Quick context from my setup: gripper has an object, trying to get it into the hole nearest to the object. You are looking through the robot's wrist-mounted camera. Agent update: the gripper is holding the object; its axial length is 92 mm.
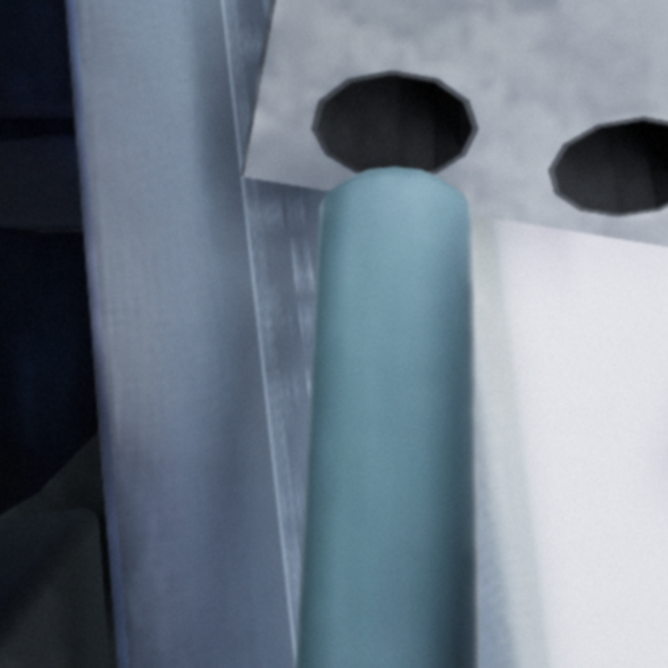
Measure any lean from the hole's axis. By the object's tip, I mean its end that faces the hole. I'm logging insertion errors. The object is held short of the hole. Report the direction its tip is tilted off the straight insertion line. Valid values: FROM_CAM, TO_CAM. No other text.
TO_CAM
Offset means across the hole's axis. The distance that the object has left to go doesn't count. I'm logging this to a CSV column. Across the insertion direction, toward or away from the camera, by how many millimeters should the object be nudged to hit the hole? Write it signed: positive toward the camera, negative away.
-3.4
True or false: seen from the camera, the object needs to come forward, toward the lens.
False
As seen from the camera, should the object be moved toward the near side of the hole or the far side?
far
